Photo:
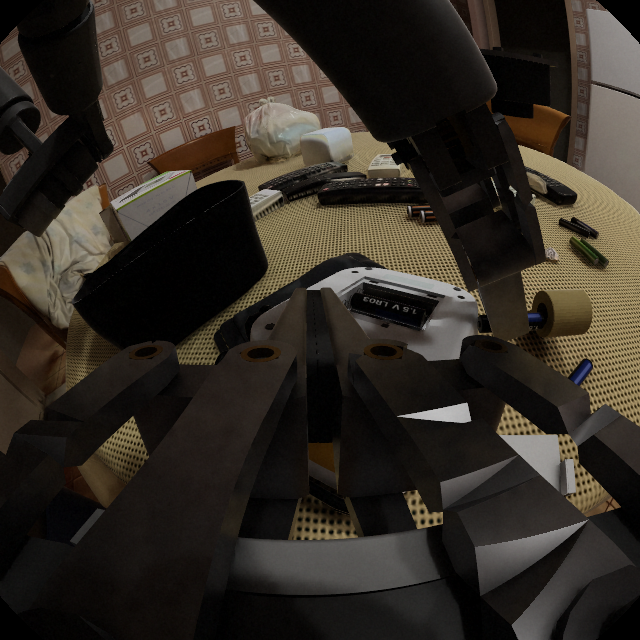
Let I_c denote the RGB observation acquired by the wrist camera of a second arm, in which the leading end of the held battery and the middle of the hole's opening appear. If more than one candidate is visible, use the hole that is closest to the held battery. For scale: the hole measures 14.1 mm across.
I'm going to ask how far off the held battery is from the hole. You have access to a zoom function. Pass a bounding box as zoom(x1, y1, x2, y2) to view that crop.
zoom(470, 280, 570, 380)
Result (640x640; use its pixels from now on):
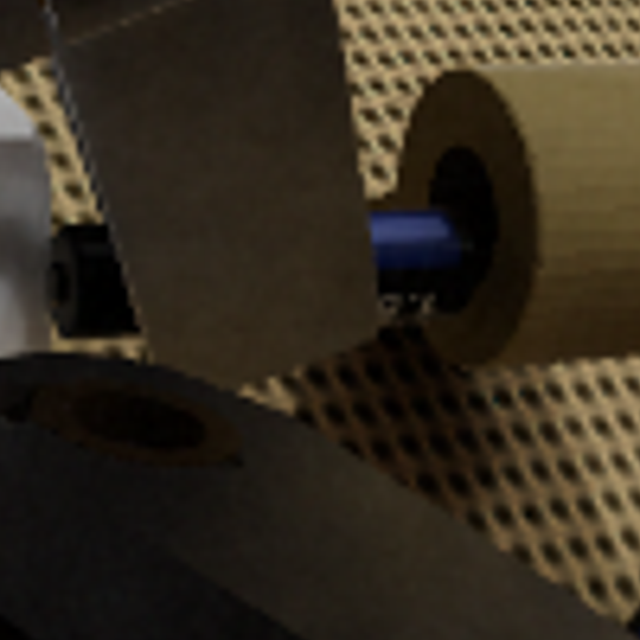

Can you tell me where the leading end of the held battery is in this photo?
[453, 263]

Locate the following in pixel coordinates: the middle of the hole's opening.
[461, 218]

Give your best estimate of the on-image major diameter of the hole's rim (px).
148 px

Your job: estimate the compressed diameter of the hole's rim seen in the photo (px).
69 px

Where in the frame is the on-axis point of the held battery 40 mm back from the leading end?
[93, 281]

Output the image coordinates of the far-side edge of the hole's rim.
[427, 221]

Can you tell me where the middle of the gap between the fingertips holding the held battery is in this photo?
[233, 254]

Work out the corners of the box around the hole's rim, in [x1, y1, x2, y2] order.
[427, 144, 497, 292]

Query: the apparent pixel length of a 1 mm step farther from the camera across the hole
4.9

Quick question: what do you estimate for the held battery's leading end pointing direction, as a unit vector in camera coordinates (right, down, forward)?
[0.98, -0.04, -0.21]

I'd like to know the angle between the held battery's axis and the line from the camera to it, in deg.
59°

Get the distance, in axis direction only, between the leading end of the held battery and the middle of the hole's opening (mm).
2 mm

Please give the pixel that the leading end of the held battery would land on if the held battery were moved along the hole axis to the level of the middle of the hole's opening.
[470, 262]

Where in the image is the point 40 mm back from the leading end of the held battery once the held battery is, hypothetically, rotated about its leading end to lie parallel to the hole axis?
[92, 284]
